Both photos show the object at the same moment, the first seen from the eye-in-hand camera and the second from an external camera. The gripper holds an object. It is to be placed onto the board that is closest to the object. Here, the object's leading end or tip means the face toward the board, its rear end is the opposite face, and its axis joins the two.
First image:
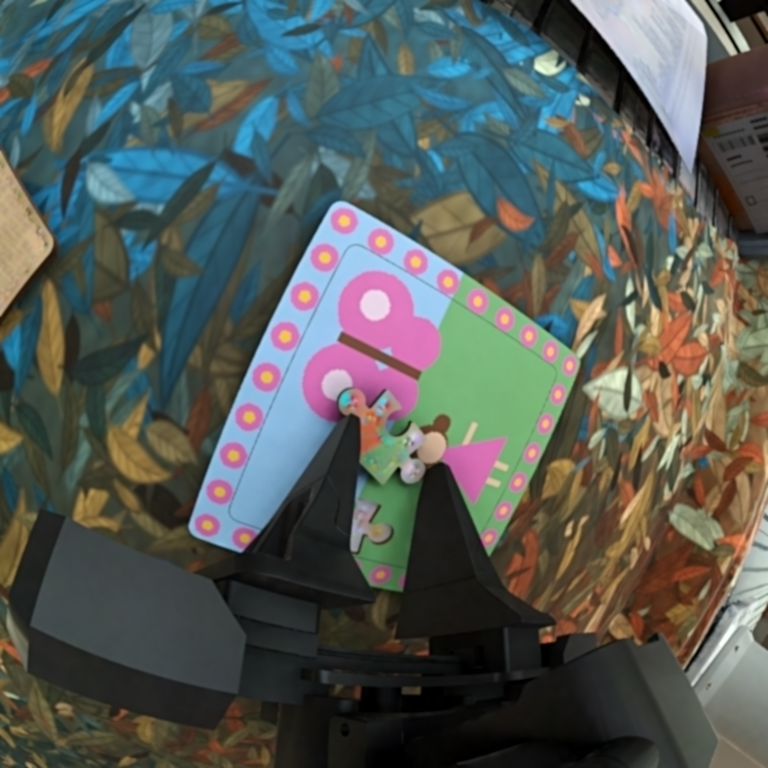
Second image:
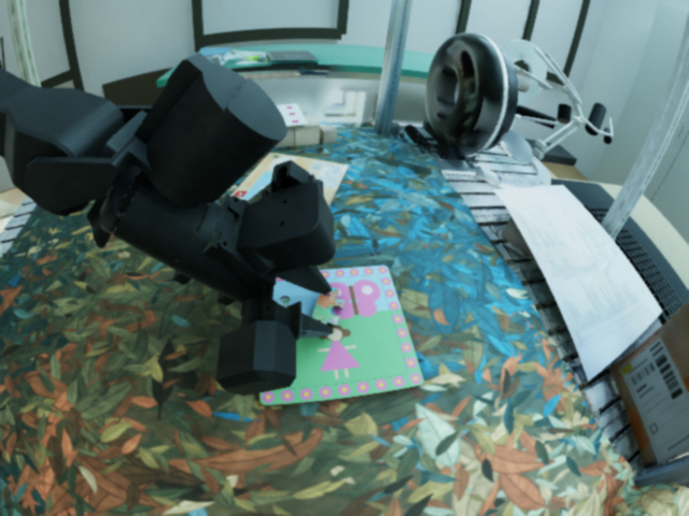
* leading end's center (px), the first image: (382, 437)
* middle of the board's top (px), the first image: (413, 440)
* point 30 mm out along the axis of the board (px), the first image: (446, 464)
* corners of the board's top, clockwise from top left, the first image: (336, 196), (582, 359), (462, 600), (185, 533)
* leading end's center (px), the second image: (328, 310)
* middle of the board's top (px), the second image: (333, 326)
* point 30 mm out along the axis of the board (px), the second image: (334, 309)
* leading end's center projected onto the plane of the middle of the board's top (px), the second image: (327, 313)
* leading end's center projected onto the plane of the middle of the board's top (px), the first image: (379, 434)
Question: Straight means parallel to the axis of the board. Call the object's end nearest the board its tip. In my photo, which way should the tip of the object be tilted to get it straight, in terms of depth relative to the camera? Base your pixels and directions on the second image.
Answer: Toward the camera
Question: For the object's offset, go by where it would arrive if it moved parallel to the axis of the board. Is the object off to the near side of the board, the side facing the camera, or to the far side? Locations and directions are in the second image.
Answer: far
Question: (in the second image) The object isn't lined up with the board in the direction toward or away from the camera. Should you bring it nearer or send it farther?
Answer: Nearer
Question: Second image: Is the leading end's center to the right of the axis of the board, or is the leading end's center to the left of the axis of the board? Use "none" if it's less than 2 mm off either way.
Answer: left
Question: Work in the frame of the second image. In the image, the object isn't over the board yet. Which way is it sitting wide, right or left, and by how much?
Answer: Left, 6.3 mm
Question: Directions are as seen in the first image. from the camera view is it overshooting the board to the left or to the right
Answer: to the left
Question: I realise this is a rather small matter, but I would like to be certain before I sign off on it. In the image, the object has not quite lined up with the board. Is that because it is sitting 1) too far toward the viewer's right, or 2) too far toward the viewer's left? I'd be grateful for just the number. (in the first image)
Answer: 2
